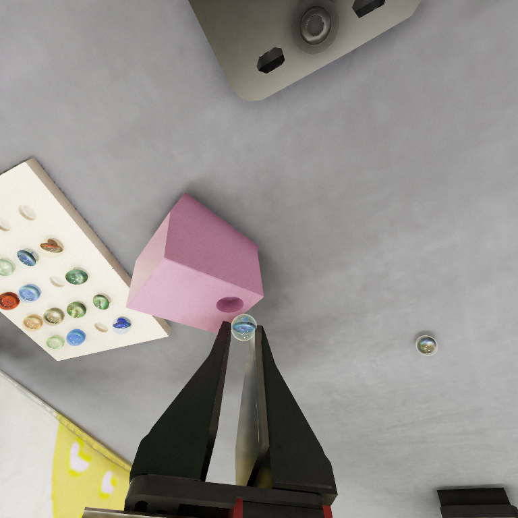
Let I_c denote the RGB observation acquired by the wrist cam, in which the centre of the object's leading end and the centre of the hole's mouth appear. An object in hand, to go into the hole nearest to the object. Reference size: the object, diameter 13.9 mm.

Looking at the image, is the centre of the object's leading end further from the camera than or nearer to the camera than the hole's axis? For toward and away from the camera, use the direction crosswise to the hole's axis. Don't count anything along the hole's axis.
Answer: Further
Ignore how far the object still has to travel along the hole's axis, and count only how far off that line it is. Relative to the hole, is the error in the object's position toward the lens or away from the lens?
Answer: Away from the lens
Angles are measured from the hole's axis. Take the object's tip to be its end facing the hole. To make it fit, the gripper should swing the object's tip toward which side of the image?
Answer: Left
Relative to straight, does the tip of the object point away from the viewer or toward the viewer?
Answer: toward
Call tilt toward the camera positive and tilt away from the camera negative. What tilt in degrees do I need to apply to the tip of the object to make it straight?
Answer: -4°
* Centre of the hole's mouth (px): (230, 304)
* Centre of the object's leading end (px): (244, 315)
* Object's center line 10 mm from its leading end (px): (243, 332)
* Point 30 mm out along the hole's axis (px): (232, 358)
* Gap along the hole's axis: 1.5 mm
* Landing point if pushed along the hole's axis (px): (244, 313)
